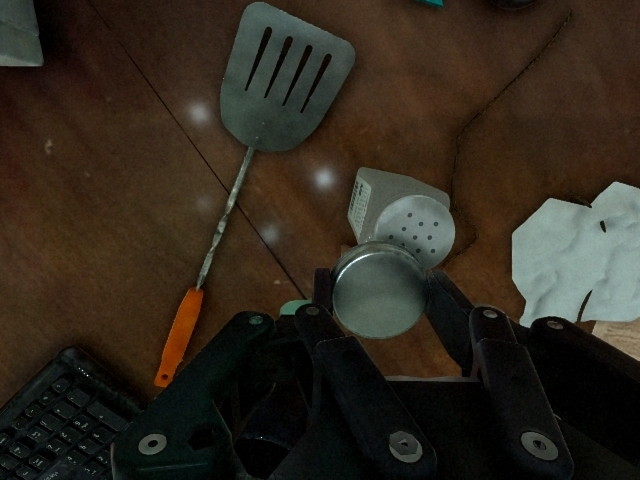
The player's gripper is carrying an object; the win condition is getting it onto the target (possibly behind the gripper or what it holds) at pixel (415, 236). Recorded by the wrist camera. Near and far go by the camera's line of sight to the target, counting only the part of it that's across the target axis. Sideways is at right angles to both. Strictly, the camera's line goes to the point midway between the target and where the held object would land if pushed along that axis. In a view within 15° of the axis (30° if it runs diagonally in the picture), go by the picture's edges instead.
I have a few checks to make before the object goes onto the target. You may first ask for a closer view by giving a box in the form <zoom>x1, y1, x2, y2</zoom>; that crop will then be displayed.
<zoom>210, 150, 480, 420</zoom>
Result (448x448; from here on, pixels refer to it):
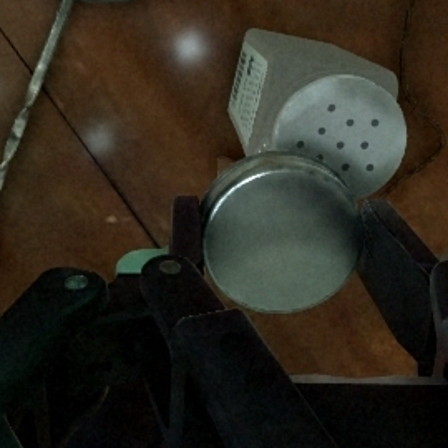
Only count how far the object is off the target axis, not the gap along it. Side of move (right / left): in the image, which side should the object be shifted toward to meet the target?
Right
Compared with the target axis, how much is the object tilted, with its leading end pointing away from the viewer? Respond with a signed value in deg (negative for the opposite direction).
-1
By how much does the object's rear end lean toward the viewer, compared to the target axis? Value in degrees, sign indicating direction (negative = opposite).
-1
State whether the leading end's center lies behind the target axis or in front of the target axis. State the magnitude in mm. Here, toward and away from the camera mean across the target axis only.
behind, 6 mm
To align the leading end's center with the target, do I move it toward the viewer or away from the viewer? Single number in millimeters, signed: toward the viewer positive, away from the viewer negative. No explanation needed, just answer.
6
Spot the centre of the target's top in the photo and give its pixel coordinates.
(340, 143)
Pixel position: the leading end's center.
(276, 225)
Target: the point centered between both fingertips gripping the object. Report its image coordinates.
(274, 224)
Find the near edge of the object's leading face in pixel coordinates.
(235, 161)
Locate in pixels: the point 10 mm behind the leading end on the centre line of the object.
(282, 241)
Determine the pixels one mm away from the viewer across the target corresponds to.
3.2
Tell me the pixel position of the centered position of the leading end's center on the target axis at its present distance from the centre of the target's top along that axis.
(354, 158)
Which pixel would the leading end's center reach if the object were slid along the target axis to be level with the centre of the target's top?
(268, 205)
